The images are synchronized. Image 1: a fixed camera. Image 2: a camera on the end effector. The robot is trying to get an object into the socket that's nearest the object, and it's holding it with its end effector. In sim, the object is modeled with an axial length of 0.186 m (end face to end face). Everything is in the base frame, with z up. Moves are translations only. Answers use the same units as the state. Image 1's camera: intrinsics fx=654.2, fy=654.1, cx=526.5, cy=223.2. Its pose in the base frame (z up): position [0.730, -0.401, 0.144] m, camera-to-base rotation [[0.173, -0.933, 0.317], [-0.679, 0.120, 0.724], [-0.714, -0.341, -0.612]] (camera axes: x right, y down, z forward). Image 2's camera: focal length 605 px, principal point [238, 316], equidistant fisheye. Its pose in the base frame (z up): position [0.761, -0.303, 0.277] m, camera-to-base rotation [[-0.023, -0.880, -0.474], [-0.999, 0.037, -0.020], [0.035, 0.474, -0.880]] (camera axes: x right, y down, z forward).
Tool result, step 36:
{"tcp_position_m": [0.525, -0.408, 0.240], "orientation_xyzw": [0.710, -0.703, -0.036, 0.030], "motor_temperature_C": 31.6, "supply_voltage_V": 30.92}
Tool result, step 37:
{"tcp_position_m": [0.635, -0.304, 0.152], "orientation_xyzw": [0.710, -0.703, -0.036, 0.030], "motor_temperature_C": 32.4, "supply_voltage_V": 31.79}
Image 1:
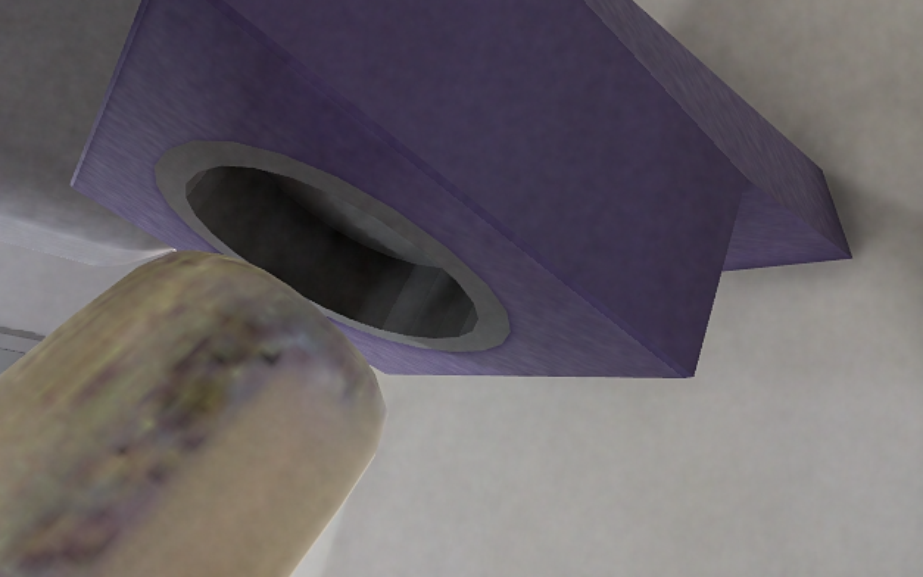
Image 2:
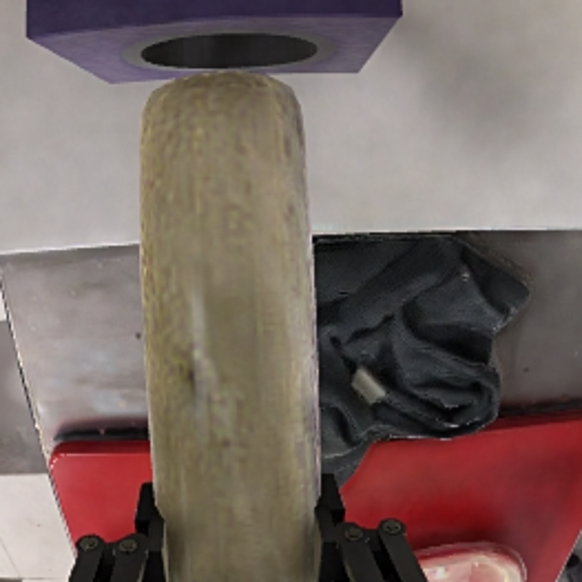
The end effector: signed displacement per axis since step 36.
[0.110, 0.104, -0.088]
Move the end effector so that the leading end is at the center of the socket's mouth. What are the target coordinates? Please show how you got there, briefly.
Now at [0.635, -0.304, 0.152]
Move by [0.010, -0.003, -0.002]
x: 0.635 + 0.010 = 0.645
y: -0.304 - 0.003 = -0.307
z: 0.152 - 0.002 = 0.150
Answer: [0.645, -0.307, 0.150]
